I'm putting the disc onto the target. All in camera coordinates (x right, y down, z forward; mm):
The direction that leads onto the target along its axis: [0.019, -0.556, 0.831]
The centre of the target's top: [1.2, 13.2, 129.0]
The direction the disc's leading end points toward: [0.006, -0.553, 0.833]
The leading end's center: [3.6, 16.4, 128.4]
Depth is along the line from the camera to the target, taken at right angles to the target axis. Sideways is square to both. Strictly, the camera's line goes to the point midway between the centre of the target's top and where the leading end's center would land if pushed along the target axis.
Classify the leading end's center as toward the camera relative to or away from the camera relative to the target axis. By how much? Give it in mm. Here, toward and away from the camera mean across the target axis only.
2.4 mm away
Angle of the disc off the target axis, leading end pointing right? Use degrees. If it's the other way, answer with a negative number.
-0.7
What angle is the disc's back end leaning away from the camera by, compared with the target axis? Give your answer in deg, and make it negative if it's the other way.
-0.2
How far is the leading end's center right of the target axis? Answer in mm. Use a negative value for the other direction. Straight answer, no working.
+2.4
